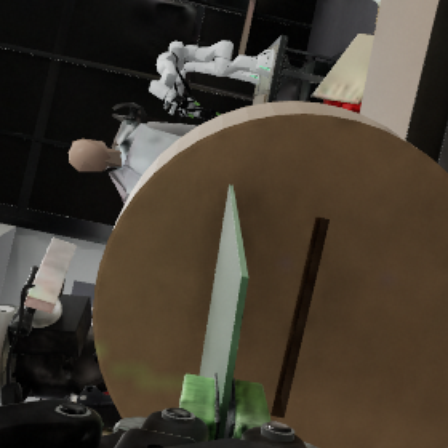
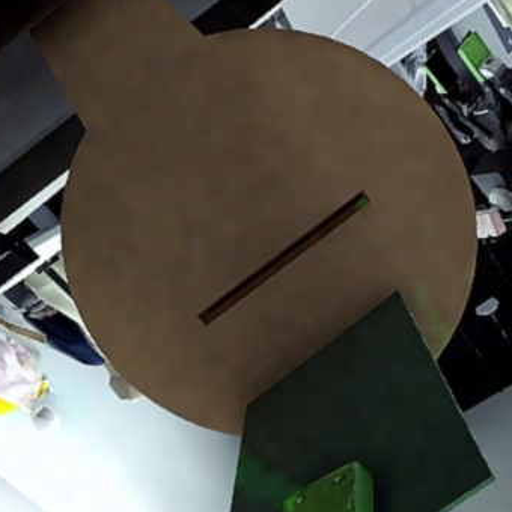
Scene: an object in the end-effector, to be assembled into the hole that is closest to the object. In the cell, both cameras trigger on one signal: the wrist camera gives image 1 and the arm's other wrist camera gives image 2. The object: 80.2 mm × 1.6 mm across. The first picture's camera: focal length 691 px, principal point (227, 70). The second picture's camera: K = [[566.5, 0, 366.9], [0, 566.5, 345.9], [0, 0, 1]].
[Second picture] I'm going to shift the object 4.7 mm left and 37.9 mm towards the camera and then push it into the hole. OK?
No. Swing the object's tail end 5 degrees right and 3 degrees towards the camera, pivoting on its leading end. Twist it 3 degrees clockwise, as seen from its tail end. Then make that move, and slide it straight in.
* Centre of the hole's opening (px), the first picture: (299, 318)
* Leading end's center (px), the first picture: (214, 289)
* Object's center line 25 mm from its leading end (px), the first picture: (214, 312)
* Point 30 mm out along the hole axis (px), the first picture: (309, 356)
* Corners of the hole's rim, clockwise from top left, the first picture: (315, 216), (329, 219), (284, 418), (270, 415)
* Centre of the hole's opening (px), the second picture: (283, 259)
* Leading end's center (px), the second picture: (321, 350)
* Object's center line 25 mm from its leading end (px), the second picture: (323, 378)
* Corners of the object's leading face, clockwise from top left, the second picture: (246, 405), (397, 289), (399, 292), (249, 407)
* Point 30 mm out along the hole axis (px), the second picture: (287, 275)
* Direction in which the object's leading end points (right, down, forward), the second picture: [-0.11, -0.41, 0.91]
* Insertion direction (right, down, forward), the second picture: [-0.18, -0.34, 0.92]
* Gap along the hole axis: 12.2 mm
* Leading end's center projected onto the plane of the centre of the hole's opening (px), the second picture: (318, 340)
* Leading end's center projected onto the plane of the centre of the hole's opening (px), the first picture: (214, 277)
